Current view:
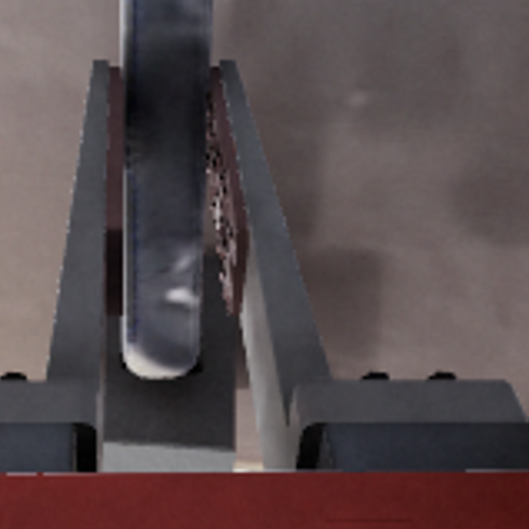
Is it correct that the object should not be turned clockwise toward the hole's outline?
No
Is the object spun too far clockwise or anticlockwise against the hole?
anticlockwise
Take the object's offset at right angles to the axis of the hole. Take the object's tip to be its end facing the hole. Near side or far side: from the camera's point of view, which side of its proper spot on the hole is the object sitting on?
Near side
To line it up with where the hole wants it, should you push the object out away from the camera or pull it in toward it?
Push out
